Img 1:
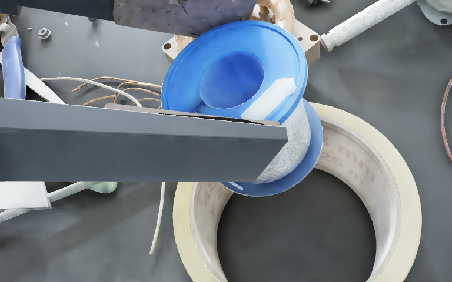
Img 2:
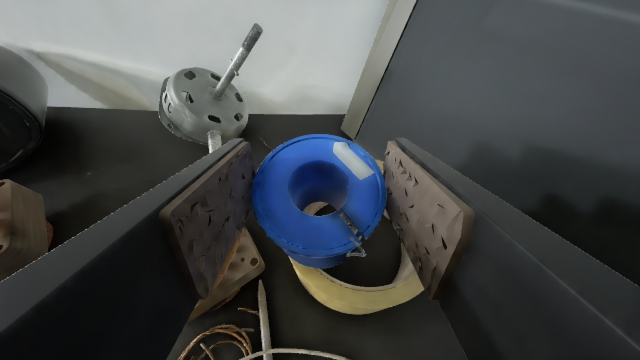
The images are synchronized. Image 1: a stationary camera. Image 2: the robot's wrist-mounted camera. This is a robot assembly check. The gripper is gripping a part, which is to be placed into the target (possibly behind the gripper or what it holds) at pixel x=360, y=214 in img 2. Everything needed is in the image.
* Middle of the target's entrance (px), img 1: (289, 200)
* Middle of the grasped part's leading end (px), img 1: (262, 140)
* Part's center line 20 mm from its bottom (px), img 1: (249, 116)
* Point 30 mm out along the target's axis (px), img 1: (285, 168)
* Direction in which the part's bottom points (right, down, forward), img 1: [0.32, 0.46, 0.83]
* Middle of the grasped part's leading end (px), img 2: (319, 220)
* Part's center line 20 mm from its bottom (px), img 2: (319, 208)
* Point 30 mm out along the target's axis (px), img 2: (369, 187)
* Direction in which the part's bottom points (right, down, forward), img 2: [0.01, 0.47, 0.88]
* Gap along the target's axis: 8.1 mm
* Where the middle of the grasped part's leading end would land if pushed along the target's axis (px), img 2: (320, 226)
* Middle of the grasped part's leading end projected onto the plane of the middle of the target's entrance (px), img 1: (264, 149)

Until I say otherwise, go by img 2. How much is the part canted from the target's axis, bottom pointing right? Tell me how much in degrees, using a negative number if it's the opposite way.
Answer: -2

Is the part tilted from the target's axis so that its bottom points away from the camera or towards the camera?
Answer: Away

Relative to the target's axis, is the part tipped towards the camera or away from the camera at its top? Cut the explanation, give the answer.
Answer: Towards

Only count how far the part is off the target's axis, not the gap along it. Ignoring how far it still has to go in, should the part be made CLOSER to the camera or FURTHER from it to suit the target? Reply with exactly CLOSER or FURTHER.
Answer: FURTHER

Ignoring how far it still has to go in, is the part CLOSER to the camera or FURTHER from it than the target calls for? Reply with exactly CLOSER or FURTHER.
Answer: CLOSER
